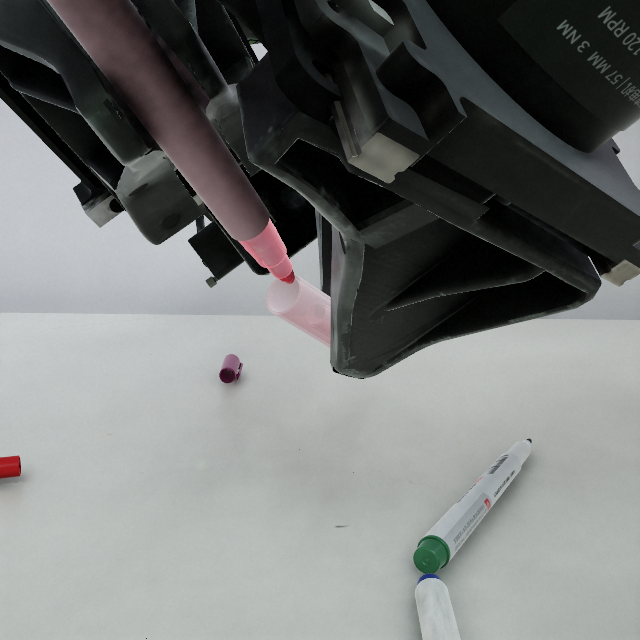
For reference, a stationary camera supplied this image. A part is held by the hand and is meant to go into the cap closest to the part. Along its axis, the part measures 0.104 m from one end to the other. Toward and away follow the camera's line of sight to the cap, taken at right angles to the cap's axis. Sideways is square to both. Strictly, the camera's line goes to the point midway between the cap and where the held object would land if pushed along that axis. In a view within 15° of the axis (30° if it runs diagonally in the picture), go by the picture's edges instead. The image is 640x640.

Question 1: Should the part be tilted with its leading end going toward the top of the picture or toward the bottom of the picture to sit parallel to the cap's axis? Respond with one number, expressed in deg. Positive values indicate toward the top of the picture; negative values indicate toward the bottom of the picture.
+14
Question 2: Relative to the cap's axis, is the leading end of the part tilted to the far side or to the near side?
far side
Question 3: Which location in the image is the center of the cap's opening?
[283, 293]
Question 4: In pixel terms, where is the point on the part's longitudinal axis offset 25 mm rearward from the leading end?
[251, 225]
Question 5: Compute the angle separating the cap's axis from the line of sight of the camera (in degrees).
45°
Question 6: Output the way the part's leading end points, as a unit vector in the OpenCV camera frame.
[0.37, 0.51, 0.78]
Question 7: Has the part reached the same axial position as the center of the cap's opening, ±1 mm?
yes
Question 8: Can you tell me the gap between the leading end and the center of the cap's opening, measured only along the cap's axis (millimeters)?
0.8 mm
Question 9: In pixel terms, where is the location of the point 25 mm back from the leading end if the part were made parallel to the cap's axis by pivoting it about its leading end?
[232, 242]
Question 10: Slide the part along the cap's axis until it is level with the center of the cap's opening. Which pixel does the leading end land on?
[293, 282]
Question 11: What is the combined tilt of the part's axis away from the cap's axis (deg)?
15°
